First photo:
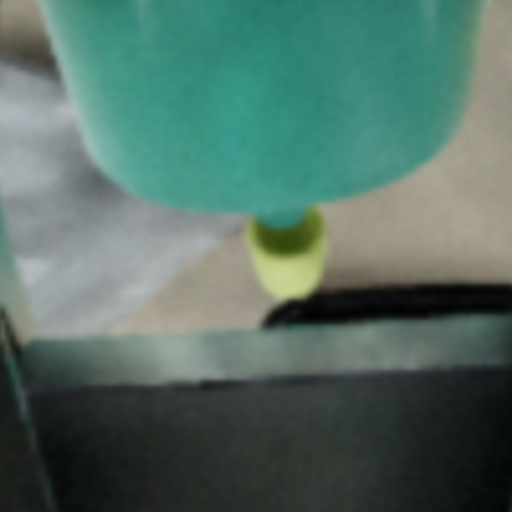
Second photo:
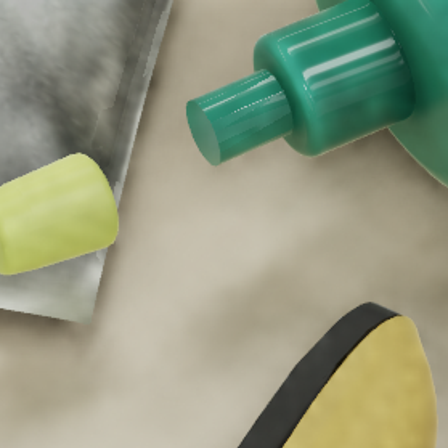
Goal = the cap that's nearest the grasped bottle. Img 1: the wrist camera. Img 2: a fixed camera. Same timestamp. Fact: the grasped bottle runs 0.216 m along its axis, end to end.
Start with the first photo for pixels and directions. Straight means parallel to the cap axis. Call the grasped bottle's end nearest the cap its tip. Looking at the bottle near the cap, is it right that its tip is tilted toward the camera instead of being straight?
No
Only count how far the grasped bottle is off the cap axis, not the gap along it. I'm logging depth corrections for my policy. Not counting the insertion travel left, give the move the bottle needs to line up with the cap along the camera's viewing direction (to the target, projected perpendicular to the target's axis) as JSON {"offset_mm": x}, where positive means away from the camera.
{"offset_mm": 4.1}
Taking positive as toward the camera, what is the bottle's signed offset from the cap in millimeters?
+4.1 mm
